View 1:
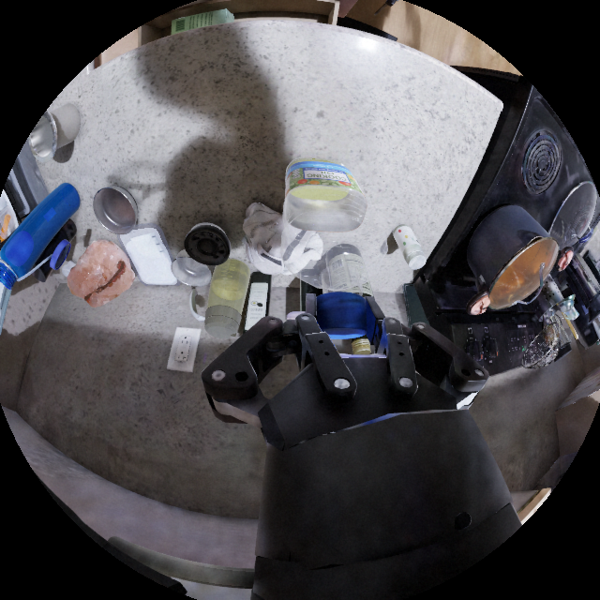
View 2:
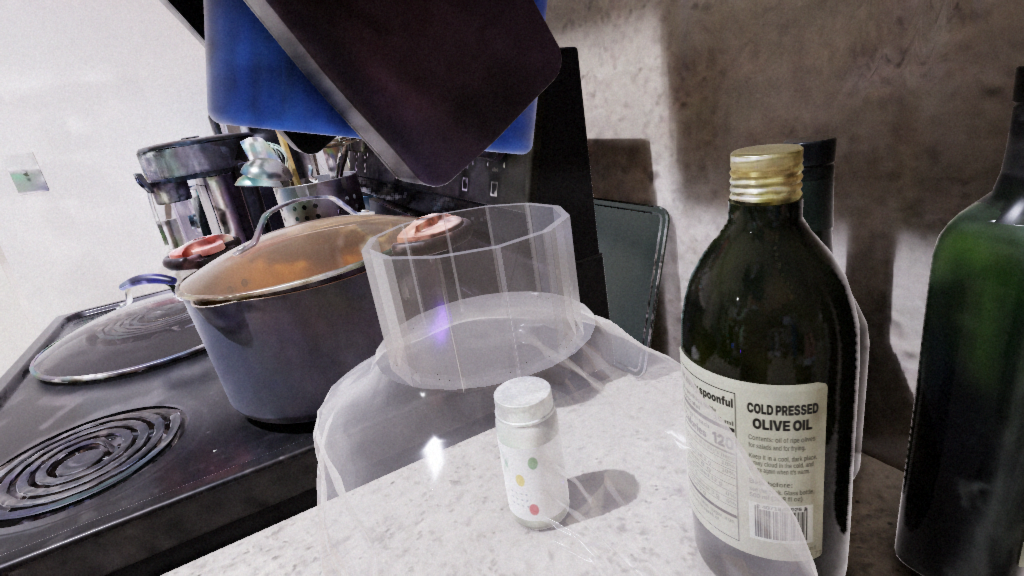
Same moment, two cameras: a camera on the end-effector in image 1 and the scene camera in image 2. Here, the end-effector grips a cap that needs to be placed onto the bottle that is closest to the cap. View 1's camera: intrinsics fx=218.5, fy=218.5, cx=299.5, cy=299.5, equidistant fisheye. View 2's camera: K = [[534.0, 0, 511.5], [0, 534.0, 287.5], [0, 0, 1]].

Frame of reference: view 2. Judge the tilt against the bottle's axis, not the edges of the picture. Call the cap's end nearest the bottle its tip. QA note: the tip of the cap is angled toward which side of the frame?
Left
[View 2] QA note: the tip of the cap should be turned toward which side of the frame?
Right
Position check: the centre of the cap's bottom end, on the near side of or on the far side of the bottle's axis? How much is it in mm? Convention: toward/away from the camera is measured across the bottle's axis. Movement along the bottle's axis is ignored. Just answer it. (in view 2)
near side, 13.6 mm
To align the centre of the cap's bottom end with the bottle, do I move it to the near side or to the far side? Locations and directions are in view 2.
far side
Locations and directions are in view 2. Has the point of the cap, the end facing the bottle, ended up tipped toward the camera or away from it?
Toward the camera
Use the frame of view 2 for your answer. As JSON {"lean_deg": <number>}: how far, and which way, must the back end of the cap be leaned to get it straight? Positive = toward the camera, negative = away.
{"lean_deg": 2.7}
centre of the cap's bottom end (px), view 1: (338, 301)
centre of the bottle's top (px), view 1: (343, 295)
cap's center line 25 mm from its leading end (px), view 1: (339, 332)
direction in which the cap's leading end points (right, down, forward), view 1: [0.05, -0.93, 0.35]
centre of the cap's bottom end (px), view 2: (381, 140)
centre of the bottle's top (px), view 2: (465, 227)
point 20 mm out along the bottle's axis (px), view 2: (444, 108)
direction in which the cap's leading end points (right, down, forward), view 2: [-0.10, 0.96, 0.24]
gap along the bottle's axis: 17.1 mm
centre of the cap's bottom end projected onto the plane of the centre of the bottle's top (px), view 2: (407, 257)
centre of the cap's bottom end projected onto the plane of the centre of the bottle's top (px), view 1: (336, 284)
